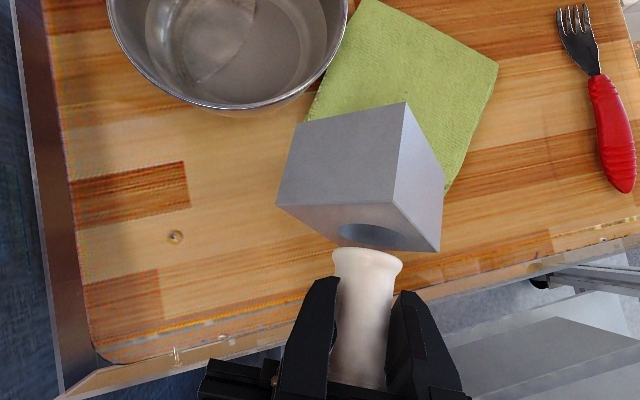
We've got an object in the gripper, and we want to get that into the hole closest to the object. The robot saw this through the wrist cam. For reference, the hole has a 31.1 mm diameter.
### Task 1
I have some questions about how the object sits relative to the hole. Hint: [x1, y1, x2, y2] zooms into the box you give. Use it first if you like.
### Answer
[200, 150, 450, 400]
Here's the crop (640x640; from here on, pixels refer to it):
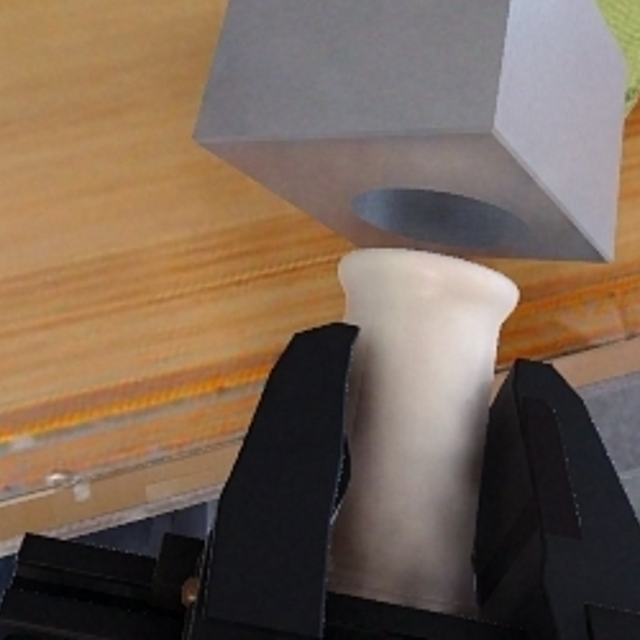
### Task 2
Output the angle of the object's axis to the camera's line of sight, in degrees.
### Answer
77 degrees
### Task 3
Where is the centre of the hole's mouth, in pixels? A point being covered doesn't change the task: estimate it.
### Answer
(438, 220)
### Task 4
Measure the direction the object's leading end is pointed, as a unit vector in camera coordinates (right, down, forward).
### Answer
[0.20, -0.91, 0.36]
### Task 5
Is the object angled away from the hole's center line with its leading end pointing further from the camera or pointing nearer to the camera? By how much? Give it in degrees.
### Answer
0 degrees
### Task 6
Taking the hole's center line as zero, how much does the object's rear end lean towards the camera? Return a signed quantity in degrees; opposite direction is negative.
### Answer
0
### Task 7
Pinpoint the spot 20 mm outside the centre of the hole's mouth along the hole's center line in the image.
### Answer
(420, 334)
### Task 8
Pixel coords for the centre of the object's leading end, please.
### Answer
(428, 273)
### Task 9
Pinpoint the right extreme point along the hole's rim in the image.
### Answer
(529, 235)
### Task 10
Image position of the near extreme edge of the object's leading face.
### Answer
(431, 250)
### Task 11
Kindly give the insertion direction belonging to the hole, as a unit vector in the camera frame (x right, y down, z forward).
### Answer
[0.20, -0.91, 0.36]
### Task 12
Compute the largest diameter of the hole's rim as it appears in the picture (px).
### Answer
181 px
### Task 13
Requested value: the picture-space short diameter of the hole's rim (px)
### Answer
52 px
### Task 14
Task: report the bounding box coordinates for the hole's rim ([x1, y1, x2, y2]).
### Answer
[350, 188, 529, 247]
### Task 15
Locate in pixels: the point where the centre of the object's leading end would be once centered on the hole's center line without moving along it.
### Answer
(429, 274)
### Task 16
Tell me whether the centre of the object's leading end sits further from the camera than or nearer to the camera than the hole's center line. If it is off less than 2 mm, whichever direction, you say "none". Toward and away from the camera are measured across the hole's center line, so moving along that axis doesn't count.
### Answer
none
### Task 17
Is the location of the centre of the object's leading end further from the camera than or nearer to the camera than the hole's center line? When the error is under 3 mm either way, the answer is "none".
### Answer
none
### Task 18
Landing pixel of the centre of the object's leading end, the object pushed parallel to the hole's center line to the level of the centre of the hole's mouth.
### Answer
(436, 218)
